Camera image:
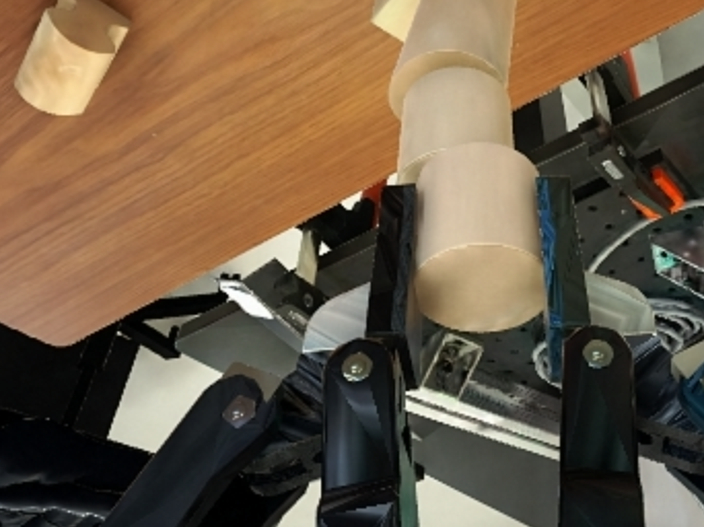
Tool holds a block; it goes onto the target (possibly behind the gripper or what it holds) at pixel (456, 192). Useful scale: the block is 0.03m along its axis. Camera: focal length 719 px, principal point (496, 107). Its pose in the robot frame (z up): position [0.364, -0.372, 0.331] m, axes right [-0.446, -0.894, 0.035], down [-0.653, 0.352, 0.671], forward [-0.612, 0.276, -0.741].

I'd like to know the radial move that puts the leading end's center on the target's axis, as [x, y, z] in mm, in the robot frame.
[-0.7, 6.3, 0.0]
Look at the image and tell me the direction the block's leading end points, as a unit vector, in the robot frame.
[-0.06, 0.02, -1.00]
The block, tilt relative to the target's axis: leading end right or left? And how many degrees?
0°
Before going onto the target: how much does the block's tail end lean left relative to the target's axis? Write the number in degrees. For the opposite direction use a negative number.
0
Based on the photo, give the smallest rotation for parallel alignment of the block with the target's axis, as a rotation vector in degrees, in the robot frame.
[-1, -3, 0]
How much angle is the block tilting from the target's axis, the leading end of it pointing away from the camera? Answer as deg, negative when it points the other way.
3
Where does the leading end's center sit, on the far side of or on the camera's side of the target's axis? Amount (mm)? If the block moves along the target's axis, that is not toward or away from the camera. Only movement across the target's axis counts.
Camera's side, 4 mm
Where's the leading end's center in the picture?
(479, 186)
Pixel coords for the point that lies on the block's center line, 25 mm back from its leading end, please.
(480, 273)
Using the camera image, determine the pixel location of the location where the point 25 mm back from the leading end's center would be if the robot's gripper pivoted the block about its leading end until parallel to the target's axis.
(481, 278)
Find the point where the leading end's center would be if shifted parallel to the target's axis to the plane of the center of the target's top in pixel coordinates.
(478, 182)
